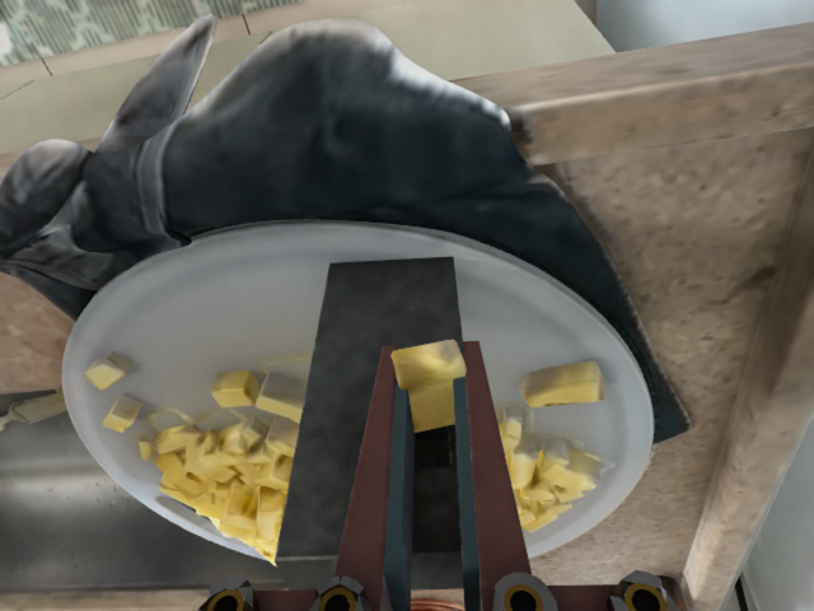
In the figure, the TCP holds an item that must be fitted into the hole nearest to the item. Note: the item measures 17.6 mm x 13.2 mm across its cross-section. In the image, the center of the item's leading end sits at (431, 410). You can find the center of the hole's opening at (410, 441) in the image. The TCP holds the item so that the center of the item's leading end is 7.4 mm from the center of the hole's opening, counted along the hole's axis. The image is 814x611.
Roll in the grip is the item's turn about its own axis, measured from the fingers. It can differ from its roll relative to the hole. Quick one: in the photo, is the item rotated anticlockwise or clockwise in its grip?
It's rotated anticlockwise in its grip.

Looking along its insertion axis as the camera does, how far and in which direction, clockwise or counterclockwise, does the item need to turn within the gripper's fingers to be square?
It needs to turn 14° clockwise in the fingers.
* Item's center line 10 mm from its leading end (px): (430, 386)

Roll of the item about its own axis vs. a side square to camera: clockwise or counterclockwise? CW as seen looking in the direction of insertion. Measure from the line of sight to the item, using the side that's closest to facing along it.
Counterclockwise
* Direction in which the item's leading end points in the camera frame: [0.06, 0.76, 0.65]

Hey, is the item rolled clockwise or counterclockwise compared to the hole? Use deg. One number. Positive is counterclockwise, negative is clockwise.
+12
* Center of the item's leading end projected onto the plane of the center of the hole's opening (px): (432, 426)

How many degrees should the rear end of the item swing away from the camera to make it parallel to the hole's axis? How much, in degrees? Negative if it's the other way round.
0

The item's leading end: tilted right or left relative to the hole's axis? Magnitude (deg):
0°
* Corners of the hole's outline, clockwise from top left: (372, 417), (448, 413), (452, 467), (369, 470)

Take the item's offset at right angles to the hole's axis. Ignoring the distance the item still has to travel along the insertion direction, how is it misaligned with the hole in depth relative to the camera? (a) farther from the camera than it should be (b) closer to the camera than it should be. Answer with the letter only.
a

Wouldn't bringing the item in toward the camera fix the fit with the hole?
Yes
